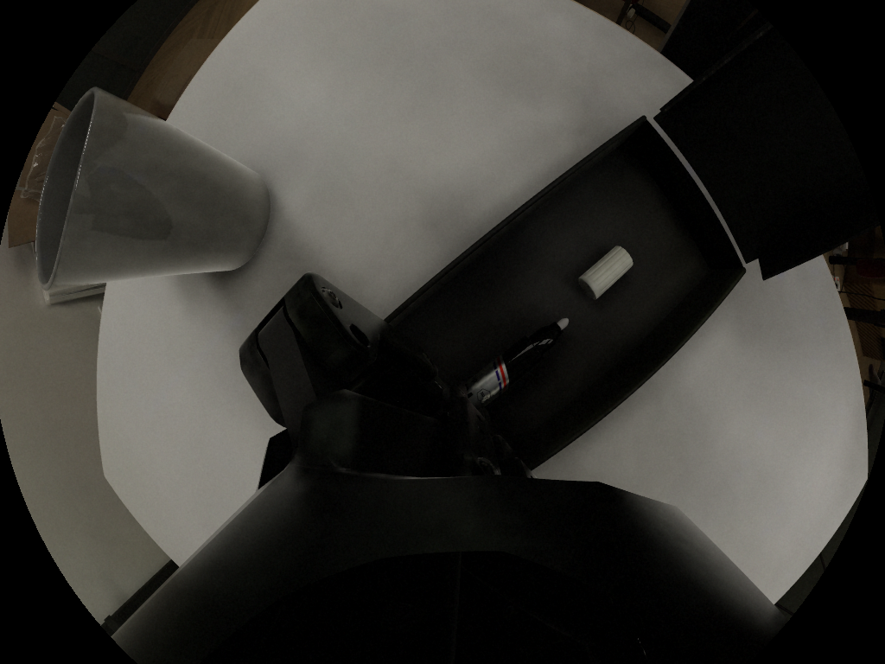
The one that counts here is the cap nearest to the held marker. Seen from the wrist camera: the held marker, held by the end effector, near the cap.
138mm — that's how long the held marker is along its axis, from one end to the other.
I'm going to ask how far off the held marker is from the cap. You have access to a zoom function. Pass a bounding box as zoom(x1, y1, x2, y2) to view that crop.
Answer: zoom(520, 280, 630, 390)
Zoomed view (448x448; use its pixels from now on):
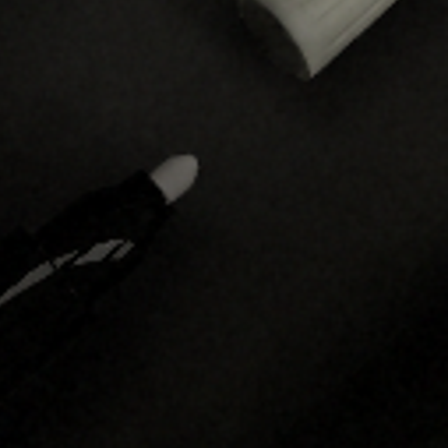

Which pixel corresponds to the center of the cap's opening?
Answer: (270, 37)

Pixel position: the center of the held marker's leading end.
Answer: (196, 158)

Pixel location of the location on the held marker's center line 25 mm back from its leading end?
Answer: (33, 294)

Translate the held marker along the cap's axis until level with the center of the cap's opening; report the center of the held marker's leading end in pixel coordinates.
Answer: (300, 67)

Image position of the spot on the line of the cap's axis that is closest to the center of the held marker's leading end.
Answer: (167, 126)

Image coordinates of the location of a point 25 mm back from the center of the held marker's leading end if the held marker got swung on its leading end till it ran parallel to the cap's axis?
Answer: (32, 293)

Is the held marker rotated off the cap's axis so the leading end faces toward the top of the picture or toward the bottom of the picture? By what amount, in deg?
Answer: 0°

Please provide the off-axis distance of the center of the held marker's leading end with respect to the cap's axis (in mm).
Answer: 5.3 mm
